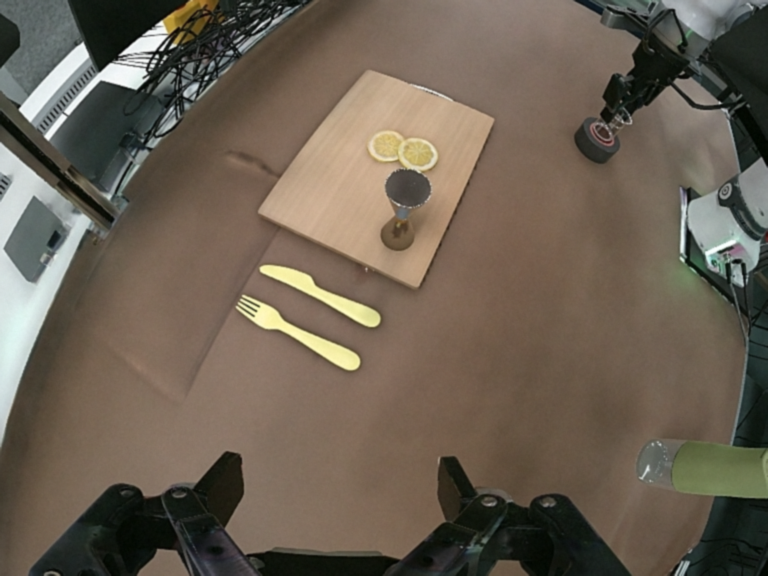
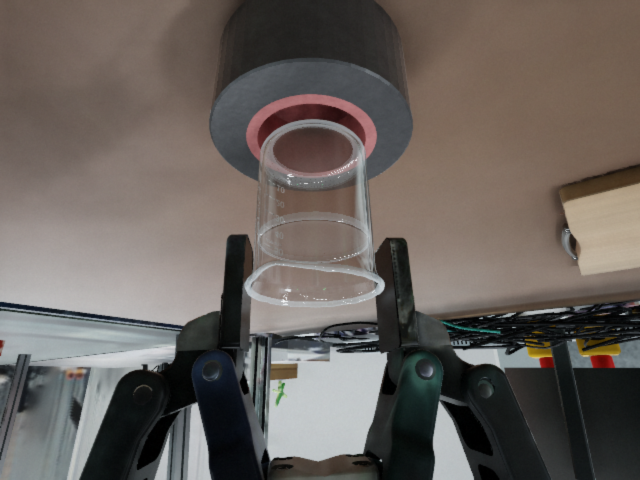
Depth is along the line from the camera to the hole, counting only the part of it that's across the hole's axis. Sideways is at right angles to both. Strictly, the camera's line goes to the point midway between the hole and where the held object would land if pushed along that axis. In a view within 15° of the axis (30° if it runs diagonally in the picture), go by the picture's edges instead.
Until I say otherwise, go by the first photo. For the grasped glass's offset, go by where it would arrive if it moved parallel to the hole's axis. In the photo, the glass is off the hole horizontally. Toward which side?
The left side
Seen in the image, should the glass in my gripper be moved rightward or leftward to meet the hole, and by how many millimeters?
Rightward, 2 mm
